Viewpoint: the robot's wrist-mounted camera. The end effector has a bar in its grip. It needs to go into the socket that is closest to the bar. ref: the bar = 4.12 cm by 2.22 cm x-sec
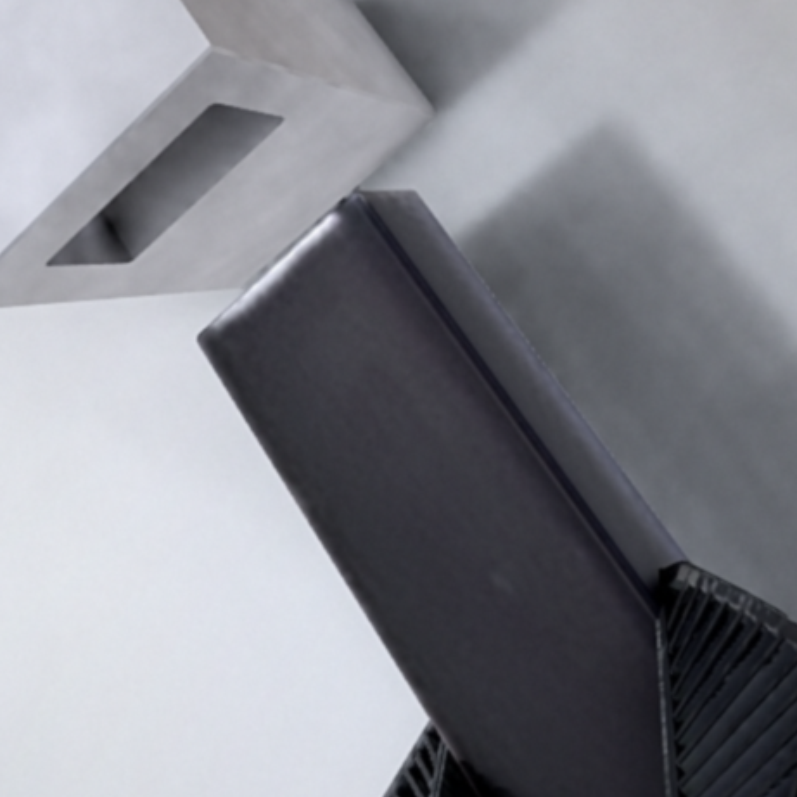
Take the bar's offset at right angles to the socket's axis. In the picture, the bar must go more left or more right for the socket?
More left
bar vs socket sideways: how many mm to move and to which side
13.2 mm, left
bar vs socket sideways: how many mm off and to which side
13.2 mm, right
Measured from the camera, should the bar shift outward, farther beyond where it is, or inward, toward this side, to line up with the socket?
Inward
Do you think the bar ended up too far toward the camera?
No
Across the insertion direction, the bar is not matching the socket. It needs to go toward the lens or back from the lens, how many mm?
Toward the lens, 4.8 mm.
